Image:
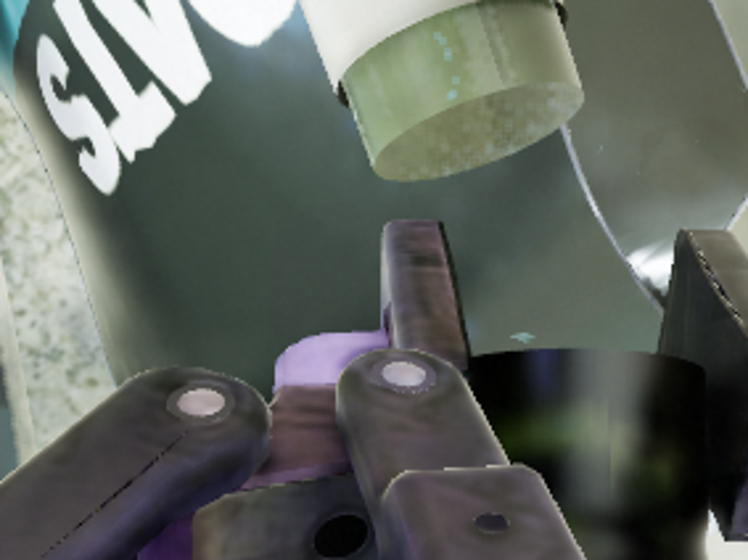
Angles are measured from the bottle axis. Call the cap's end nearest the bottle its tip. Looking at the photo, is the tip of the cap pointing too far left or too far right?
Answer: It's pointing too far right.

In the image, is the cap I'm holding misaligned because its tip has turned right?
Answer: Yes

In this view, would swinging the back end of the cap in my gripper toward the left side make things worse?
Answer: Yes

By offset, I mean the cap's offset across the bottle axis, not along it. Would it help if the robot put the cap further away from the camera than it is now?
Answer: Yes

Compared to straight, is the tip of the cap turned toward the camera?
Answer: No

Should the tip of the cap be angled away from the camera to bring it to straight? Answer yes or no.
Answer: no

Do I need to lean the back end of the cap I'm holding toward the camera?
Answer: No.
